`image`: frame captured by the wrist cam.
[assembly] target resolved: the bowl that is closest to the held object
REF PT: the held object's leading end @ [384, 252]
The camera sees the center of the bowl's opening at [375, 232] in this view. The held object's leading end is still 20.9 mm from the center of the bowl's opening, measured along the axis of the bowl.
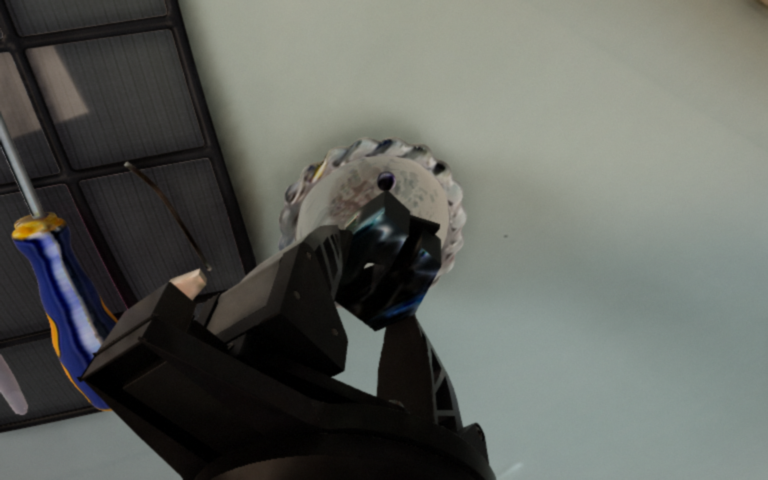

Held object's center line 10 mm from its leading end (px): [381, 267]
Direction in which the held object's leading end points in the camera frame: [0.09, -0.57, 0.82]
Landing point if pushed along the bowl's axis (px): [377, 232]
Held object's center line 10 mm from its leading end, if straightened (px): [387, 263]

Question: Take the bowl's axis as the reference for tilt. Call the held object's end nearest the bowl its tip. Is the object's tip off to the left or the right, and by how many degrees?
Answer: The right, 16°

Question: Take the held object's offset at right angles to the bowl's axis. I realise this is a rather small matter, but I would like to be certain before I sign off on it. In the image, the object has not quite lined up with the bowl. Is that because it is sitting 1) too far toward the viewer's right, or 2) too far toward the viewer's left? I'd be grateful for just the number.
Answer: 1

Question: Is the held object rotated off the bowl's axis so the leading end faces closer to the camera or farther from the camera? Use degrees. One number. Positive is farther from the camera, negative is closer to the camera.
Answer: -5
